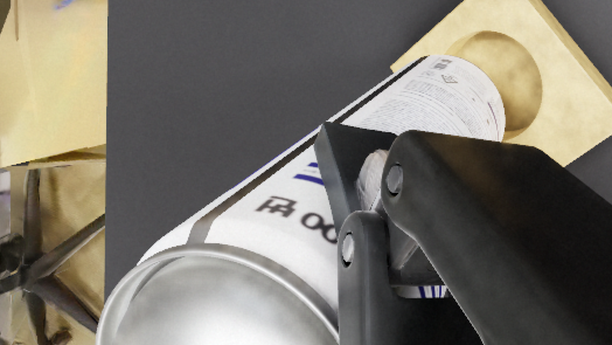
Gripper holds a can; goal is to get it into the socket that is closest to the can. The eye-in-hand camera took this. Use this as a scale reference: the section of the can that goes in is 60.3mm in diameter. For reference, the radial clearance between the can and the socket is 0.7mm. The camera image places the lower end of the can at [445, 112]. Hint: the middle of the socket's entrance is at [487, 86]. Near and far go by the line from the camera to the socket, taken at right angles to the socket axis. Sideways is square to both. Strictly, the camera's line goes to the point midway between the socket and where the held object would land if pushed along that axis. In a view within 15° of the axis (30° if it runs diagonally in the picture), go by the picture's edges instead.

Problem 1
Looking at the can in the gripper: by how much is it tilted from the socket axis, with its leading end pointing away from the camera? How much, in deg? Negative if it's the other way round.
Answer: 7

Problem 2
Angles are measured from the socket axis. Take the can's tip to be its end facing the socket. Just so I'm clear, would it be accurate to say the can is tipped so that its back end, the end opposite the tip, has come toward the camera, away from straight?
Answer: Yes

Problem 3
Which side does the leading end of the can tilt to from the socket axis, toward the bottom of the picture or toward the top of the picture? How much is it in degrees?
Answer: 9° up

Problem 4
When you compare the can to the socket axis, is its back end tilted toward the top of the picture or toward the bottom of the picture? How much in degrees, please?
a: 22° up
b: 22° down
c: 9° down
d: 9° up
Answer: c

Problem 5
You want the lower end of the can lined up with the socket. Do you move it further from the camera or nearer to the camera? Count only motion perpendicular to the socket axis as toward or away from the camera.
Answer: nearer

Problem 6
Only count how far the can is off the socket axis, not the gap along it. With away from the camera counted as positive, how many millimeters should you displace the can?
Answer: -9.9 mm
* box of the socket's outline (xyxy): [436, 30, 542, 142]
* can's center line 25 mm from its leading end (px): [431, 130]
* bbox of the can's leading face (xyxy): [388, 54, 504, 169]
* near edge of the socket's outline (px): [535, 61]
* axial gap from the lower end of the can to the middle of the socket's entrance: 40.0 mm
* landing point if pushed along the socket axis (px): [474, 97]
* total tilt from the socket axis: 11°
